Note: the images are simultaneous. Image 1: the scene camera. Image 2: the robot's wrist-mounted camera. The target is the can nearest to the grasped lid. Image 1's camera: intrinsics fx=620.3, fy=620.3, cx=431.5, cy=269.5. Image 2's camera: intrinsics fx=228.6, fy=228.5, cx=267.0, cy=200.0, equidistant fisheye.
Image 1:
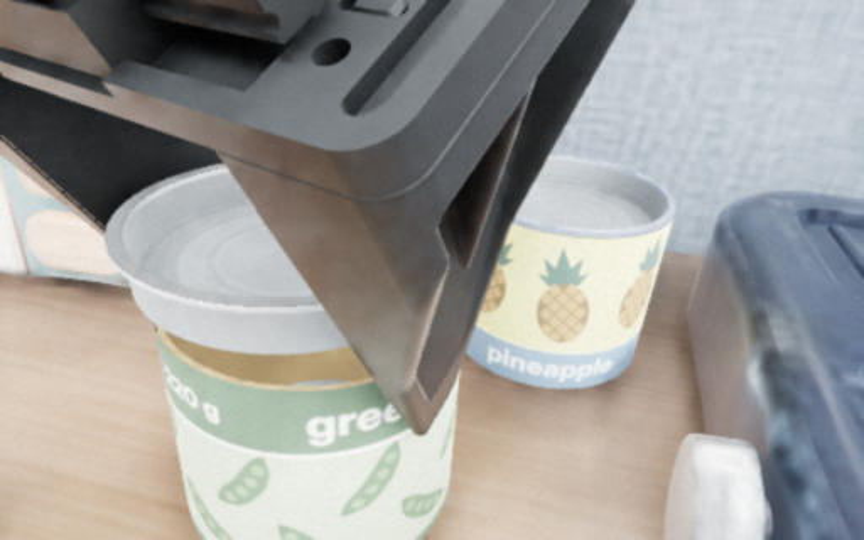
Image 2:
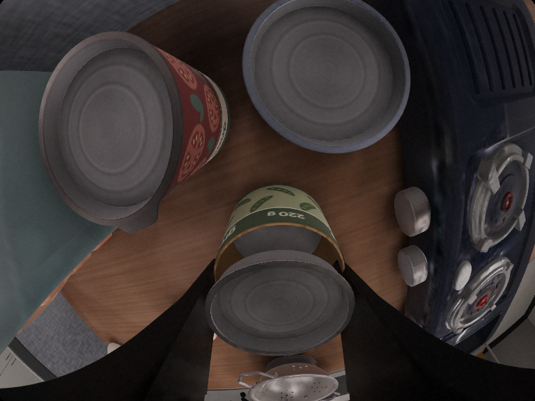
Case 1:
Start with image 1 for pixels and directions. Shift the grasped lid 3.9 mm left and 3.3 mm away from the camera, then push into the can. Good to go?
No. That move goes the wrong way. Shift the grasped lid 3.9 mm right and 3.3 mm away from the camera. Then slide it straight in.
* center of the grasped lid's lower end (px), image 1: (295, 264)
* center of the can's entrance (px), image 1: (316, 291)
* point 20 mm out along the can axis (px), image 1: (313, 203)
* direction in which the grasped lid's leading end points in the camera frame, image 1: [-0.06, 0.87, 0.49]
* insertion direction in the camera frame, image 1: [-0.07, 0.87, 0.49]
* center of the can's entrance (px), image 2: (280, 281)
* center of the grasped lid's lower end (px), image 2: (279, 301)
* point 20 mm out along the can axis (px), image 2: (282, 313)
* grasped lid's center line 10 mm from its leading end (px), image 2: (280, 318)
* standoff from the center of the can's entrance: 8.4 mm
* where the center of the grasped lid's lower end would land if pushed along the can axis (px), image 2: (278, 289)
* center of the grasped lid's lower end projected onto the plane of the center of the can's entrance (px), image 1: (297, 301)

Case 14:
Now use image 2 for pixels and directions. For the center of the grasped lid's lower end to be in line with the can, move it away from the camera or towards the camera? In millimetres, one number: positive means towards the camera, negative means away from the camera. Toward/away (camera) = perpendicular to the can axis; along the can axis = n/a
5.1

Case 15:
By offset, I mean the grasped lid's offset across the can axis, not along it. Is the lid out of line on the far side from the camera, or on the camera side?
On the far side from the camera, 5.1 mm.
